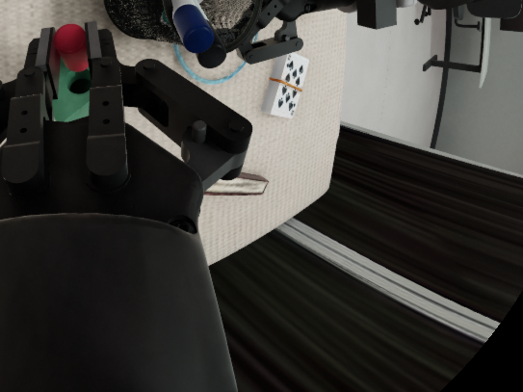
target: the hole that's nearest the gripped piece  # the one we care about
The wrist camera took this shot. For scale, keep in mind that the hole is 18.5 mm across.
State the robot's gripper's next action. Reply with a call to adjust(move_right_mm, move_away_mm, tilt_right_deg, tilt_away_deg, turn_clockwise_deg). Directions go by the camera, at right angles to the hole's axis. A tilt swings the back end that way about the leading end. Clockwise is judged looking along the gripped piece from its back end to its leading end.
adjust(-2.9, -8.7, 3, 4, 0)
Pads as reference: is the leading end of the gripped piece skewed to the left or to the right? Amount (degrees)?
Right, 1°
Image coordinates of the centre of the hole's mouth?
(79, 80)
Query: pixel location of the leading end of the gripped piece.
(78, 59)
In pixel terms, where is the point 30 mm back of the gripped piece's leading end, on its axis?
(70, 40)
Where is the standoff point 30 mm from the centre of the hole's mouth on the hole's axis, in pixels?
(73, 62)
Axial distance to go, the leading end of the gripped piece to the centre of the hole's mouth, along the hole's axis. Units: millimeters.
13.4 mm
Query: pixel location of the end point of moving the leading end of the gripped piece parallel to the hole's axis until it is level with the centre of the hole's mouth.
(80, 67)
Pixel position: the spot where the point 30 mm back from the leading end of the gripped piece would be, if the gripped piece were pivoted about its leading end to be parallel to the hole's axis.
(72, 36)
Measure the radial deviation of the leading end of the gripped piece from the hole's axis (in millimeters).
9.1 mm
